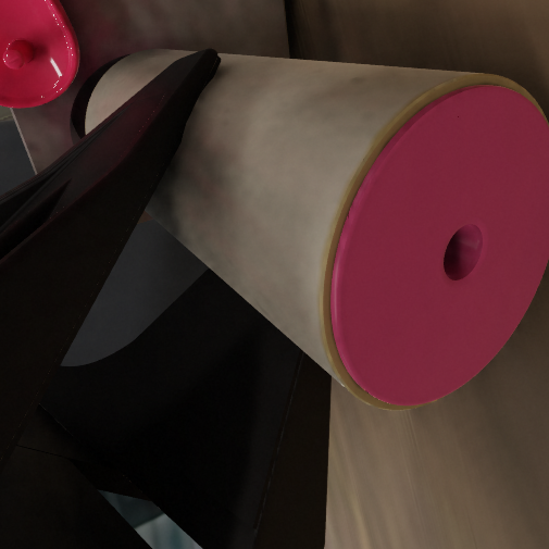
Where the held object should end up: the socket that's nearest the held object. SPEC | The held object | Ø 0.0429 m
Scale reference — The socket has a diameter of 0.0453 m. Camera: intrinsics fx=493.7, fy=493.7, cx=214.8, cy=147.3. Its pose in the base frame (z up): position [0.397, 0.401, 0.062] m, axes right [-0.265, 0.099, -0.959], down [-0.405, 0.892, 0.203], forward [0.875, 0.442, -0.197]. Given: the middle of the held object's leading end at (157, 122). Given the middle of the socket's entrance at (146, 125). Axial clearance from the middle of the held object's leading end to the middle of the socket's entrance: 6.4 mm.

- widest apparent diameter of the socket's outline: 148 px
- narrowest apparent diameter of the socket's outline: 136 px
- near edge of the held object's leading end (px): (126, 55)
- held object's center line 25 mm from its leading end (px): (194, 138)
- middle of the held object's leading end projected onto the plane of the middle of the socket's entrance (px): (153, 115)
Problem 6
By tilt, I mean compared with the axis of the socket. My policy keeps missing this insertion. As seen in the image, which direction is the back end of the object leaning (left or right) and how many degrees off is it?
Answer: Right, 16 degrees
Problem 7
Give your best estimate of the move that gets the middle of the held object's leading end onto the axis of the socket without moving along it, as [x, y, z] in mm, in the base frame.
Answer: [0.0, 2.7, 2.7]
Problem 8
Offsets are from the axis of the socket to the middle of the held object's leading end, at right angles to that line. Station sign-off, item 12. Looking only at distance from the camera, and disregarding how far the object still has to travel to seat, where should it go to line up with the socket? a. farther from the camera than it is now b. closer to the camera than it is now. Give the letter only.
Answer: a
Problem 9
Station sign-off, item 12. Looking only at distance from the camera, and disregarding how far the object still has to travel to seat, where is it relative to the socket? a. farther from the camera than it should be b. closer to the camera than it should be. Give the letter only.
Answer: b
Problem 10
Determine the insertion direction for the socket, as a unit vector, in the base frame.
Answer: [1.00, 0.00, 0.00]
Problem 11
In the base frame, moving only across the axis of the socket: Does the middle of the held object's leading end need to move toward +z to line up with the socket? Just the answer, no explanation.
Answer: yes
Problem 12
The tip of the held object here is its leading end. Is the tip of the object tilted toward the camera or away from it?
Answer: away
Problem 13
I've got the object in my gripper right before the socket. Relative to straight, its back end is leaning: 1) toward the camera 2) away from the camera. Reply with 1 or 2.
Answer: 1
